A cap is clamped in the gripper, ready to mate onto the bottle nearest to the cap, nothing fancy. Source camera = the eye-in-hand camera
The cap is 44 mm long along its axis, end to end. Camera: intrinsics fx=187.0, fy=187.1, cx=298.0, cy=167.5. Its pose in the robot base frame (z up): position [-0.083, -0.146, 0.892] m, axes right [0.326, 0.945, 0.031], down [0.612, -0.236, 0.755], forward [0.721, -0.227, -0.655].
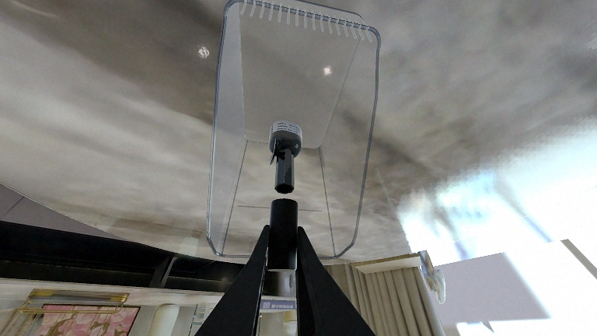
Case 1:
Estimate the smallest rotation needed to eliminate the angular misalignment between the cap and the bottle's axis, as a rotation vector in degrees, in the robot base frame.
[-4, -6, 0]
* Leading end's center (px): (284, 204)
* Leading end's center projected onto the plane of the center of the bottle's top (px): (284, 188)
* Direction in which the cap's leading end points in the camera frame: [0.00, -0.83, 0.55]
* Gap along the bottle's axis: 14 mm

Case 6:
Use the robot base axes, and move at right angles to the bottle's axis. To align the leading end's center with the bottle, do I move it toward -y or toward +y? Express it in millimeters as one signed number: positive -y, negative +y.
0
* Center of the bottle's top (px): (284, 188)

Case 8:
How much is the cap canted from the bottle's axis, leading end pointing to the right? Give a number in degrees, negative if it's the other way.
1

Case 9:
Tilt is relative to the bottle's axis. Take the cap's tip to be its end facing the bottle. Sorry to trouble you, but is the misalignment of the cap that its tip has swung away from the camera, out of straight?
No

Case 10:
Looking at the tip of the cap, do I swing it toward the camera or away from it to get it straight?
Away
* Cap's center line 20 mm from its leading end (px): (283, 231)
